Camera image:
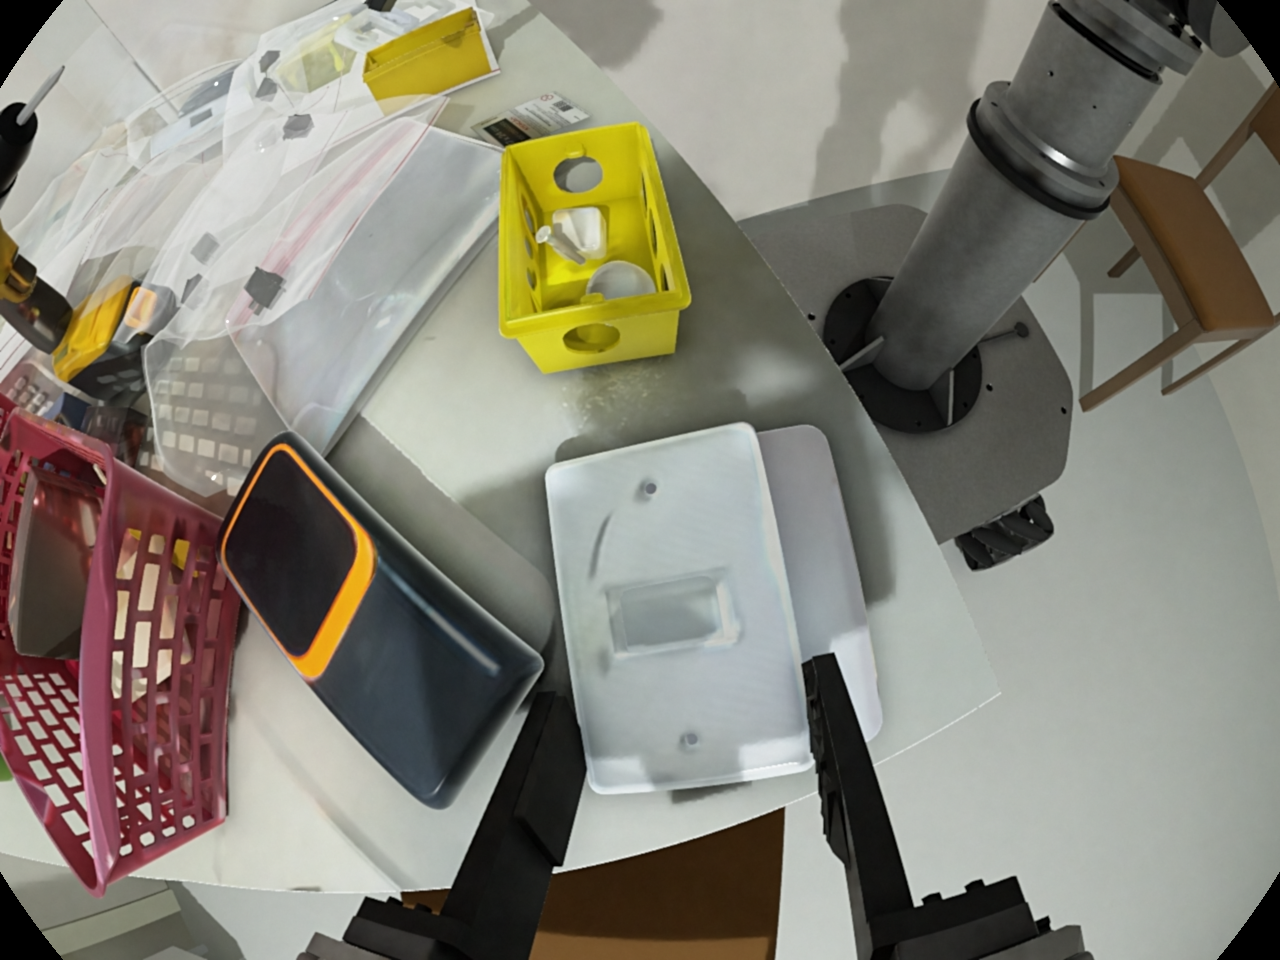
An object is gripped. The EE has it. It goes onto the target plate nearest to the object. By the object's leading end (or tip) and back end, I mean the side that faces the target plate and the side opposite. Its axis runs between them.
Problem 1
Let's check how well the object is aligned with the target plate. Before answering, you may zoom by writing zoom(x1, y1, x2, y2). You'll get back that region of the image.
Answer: zoom(320, 200, 1080, 960)
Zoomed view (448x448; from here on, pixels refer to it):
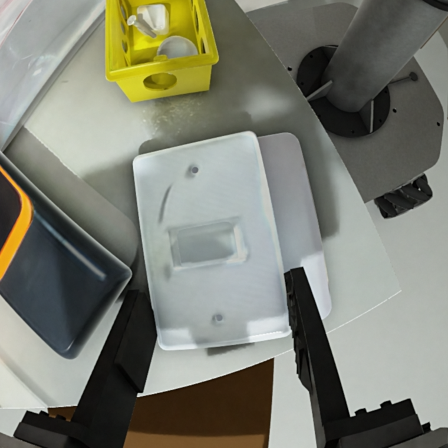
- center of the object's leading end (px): (208, 243)
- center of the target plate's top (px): (263, 235)
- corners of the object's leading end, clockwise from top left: (133, 157), (255, 129), (293, 334), (159, 348)
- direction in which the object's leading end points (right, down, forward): [0.24, 0.24, 0.94]
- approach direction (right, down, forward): [0.09, 0.25, 0.96]
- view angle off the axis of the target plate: 9 degrees
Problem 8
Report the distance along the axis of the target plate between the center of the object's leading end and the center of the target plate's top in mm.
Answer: Hard to tell when looking along the axis: probably 2 to 21 mm. A side view would settle it.
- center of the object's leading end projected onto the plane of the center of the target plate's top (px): (209, 243)
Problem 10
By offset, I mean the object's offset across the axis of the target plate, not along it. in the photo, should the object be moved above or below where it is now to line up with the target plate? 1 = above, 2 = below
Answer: 1
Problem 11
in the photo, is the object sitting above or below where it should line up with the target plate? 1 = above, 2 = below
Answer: 2
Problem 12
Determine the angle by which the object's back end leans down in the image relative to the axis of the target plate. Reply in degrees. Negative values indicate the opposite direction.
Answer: 0
